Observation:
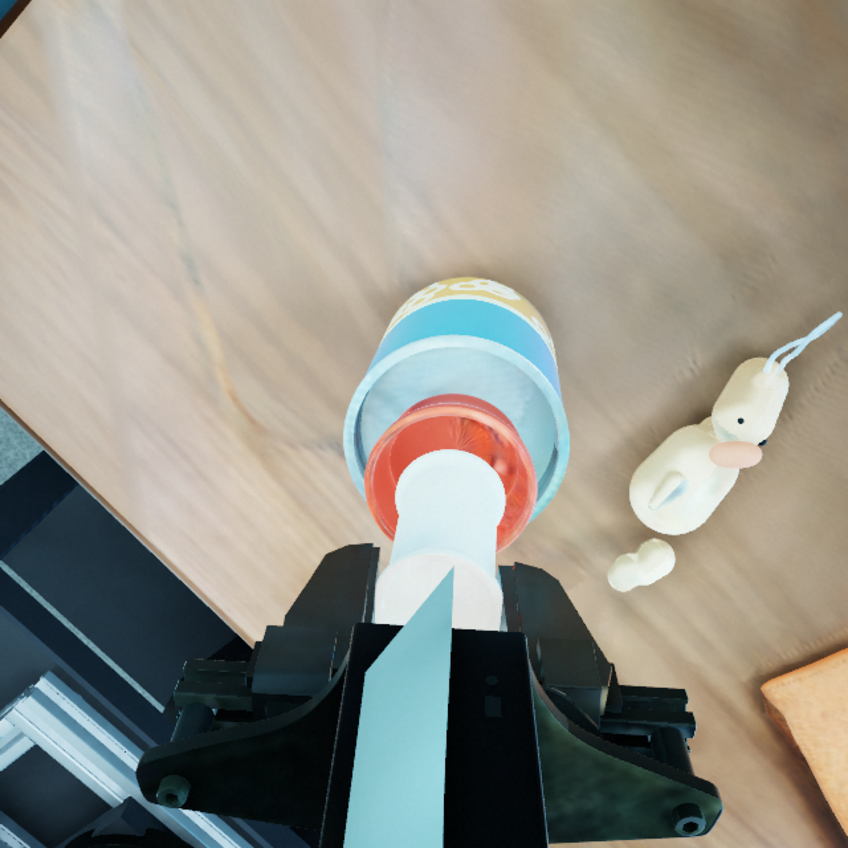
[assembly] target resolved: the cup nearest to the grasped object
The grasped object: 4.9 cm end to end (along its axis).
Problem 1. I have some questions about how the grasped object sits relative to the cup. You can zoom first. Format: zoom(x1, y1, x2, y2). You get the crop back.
zoom(300, 330, 560, 590)
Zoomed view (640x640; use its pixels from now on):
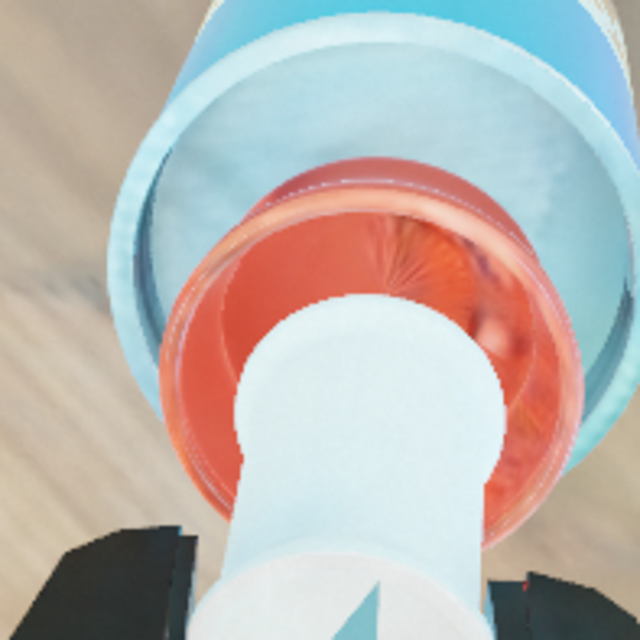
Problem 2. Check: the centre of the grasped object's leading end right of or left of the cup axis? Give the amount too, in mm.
0 mm
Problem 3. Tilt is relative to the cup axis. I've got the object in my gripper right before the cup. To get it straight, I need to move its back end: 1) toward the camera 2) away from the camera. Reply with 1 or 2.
1
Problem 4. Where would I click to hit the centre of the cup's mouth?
[368, 394]
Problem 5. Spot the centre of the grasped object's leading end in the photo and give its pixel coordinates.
[370, 412]
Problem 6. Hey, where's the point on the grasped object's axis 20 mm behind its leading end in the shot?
[358, 512]
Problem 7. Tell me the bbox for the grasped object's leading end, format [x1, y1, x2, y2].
[237, 292, 504, 525]
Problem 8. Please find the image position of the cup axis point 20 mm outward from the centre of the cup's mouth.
[356, 479]
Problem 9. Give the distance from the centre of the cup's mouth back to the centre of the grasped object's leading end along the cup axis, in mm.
5 mm
